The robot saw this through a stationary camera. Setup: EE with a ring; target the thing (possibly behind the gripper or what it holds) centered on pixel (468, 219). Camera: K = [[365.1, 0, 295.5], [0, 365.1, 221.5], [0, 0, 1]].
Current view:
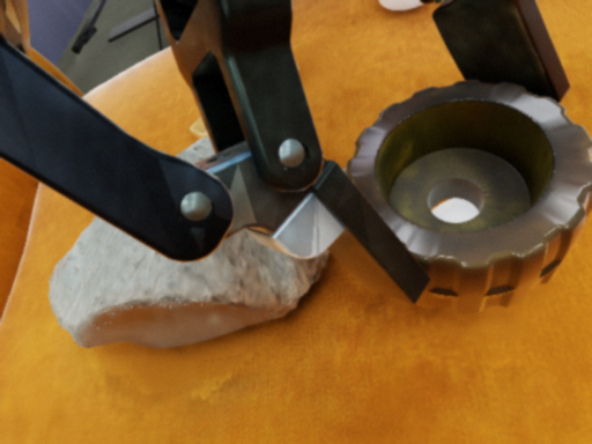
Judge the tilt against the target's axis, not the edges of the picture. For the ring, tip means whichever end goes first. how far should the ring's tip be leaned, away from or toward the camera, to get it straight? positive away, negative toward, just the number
-3°
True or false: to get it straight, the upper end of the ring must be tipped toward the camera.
False
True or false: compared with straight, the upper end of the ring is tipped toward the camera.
True
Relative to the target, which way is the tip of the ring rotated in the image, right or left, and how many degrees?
Left, 4 degrees
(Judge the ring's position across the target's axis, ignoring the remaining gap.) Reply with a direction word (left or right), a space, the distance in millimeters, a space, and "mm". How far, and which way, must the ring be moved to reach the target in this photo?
right 4.4 mm
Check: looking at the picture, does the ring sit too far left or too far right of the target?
Too far left
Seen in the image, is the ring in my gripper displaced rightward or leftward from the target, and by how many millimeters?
Leftward, 4.4 mm
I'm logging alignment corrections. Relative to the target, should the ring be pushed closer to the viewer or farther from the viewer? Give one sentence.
It should be pushed farther from the viewer.
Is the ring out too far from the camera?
No
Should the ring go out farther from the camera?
Yes
